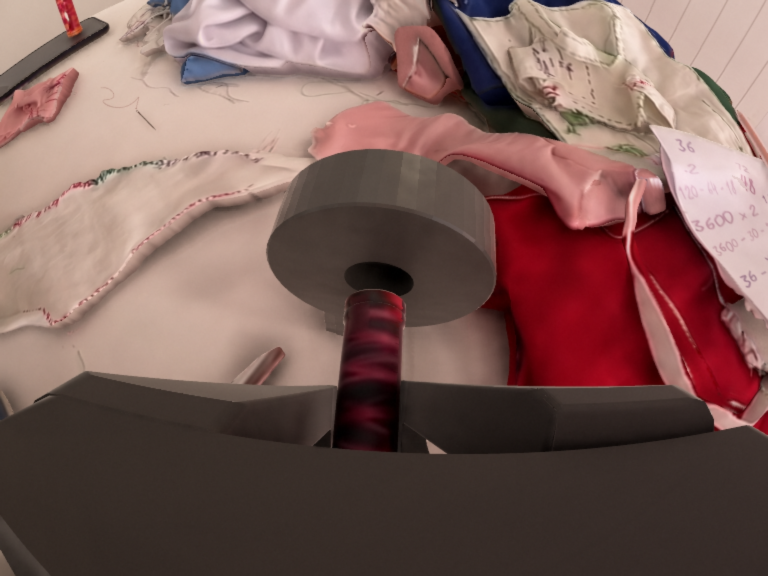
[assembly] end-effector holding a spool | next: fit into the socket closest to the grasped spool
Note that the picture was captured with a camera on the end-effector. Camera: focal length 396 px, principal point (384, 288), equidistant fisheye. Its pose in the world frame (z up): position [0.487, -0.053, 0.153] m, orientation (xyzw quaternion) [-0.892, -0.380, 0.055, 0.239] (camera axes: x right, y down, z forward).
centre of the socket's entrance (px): (378, 281)
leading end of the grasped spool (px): (375, 302)
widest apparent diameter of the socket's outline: 70 px
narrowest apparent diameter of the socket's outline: 34 px
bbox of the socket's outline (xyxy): [344, 261, 413, 297]
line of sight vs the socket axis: 61°
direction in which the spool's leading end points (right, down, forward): [0.06, -0.86, 0.51]
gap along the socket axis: 6 mm
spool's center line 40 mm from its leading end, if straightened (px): (354, 440)
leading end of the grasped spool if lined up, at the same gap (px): (375, 300)
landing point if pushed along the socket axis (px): (378, 283)

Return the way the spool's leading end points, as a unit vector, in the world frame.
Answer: [-0.66, 0.75, -0.04]

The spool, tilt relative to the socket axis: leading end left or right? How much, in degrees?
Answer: left, 4°

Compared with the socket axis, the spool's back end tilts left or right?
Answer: right

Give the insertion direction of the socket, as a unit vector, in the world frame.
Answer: [-0.61, 0.79, 0.00]
